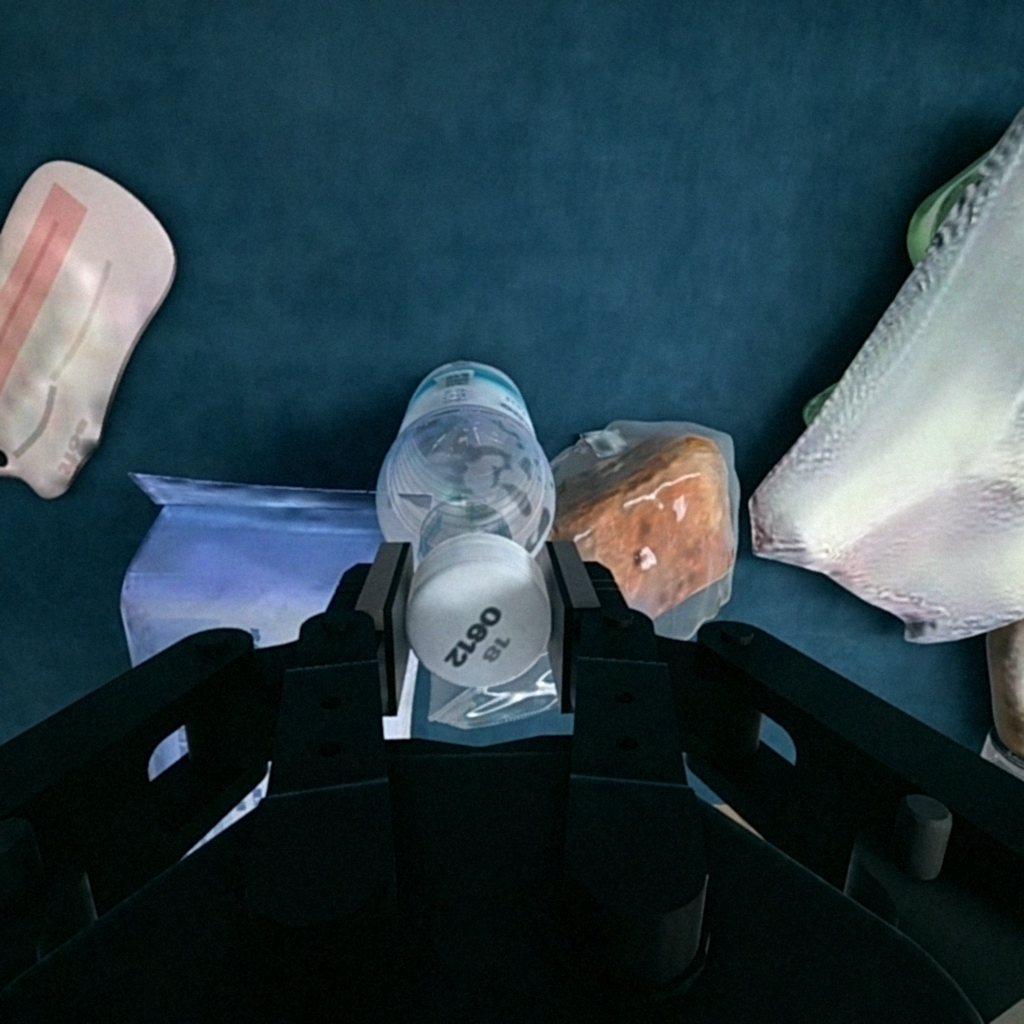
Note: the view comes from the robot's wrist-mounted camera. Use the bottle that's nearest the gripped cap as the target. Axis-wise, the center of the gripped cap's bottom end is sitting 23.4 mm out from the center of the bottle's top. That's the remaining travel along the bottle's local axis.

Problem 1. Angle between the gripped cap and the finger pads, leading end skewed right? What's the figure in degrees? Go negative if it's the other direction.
0

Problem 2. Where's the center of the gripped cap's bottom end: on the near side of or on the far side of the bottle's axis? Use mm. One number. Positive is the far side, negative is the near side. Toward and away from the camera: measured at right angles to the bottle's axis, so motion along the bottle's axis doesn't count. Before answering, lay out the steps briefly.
Leading end at (478, 592), bottle at (465, 563)
Gap along the axis ≈ 23.4 mm
Pushed straight on, it lands at (477, 549)
Its miss has a component of 14.2 px to the near side
Scale that way ≈ 3.47 px/mm
Offset = 14.2 / 3.47 = 4.1 mm
Answer: -4.1

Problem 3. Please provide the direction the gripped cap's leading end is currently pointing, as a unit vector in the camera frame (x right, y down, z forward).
[-0.05, -0.36, 0.93]

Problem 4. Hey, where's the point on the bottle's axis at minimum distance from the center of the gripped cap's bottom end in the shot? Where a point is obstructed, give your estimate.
(464, 608)

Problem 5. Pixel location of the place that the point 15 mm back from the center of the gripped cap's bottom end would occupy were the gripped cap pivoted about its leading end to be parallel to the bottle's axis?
(479, 626)
